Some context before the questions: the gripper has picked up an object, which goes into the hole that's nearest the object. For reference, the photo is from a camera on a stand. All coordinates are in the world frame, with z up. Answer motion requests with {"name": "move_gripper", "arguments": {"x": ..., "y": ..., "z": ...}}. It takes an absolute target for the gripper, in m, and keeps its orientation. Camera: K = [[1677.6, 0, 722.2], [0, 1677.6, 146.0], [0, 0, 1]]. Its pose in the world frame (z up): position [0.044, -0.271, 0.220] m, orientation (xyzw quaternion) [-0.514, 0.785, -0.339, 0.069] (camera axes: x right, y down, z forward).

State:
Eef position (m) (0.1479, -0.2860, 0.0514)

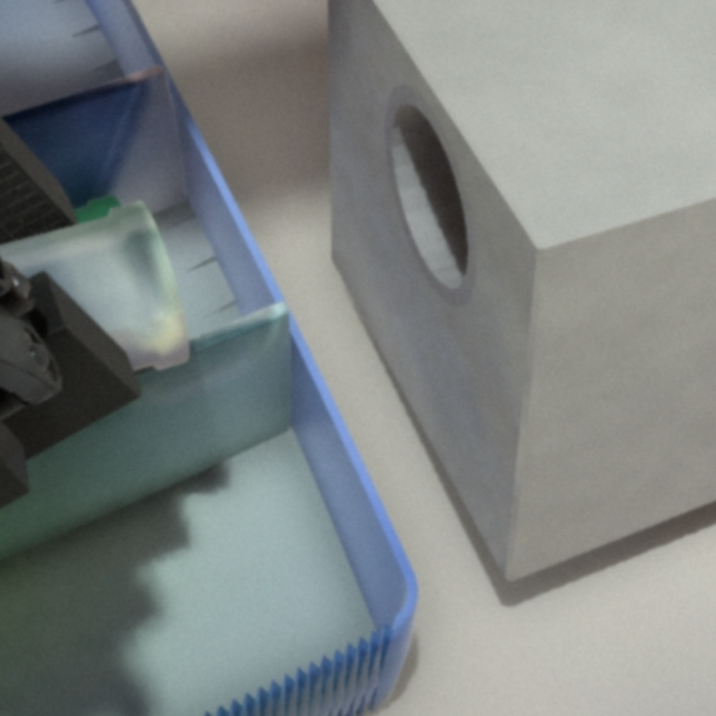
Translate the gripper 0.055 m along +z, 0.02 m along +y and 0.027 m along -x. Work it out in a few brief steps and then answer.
Now at (0.1479, -0.2860, 0.0514)
Move by (-0.0270, 0.0200, 0.0550)
x: 0.1479 - 0.0270 = 0.1209
y: -0.2860 + 0.0200 = -0.2660
z: 0.0514 + 0.0550 = 0.1064
So: {"name": "move_gripper", "arguments": {"x": 0.1209, "y": -0.2660, "z": 0.1064}}
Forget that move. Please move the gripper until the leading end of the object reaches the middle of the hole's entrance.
{"name": "move_gripper", "arguments": {"x": 0.1509, "y": -0.3196, "z": 0.0491}}
